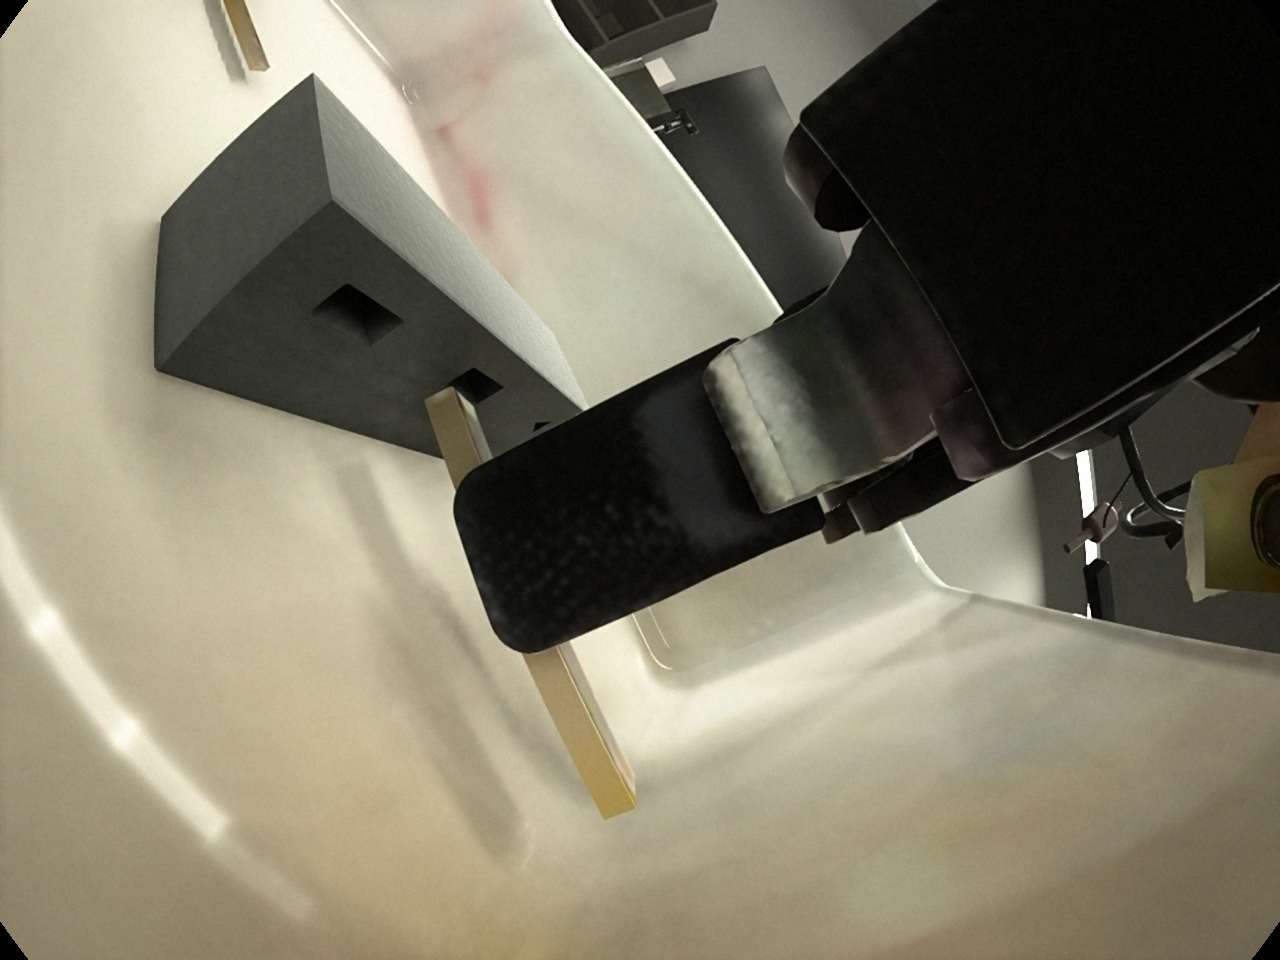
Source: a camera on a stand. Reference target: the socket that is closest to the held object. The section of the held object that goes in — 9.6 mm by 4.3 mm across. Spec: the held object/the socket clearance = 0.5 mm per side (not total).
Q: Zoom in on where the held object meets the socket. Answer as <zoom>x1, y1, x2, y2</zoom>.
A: <zoom>300, 290, 560, 550</zoom>
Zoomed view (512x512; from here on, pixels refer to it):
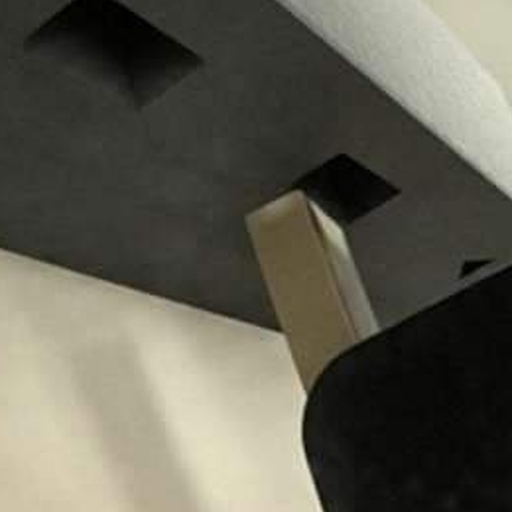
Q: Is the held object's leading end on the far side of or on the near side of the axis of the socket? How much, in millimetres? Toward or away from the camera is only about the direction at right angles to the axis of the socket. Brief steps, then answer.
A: Leading end at [294, 218], socket at [345, 190]
Gap along the axis ≈ 3.0 mm
Pushed straight in, it lands at [281, 184]
Its miss has a component of 30.5 px to the near side
Scale that way ≈ 6.28 px/mm
Offset = 30.5 / 6.28 = 4.9 mm
Answer: 4.9 mm to the near side
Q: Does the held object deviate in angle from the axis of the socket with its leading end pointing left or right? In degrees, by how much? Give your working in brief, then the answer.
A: Leading end at [294, 218]
10 mm back along its center line: [340, 345]
If it were straight, that would be at [343, 344]
The difference has a component of 3.1 px left
At about 14.82 px/mm, that's 3.1 / 14.82 = 0.2 mm
Its rear end leans asin(0.2 / 10) = 1° that way, so its leading end points right
Answer: 1° right
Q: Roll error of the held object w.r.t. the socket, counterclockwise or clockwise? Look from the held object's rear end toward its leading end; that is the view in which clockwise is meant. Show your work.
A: Across its leading end, its midline runs from [267, 231] to [321, 205]
Matched to the socket, that would run from [269, 233] to [319, 203]
So it's rolled about 11° clockwise
Answer: clockwise
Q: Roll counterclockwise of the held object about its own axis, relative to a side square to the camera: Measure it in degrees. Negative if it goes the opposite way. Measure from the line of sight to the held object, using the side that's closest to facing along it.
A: 12
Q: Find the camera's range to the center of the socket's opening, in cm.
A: 8.1 cm
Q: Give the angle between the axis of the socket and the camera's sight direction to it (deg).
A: 63
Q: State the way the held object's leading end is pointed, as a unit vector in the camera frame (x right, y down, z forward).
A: [-0.42, -0.89, 0.17]
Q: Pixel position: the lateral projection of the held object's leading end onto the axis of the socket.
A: [358, 223]
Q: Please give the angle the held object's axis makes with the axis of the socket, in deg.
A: 1
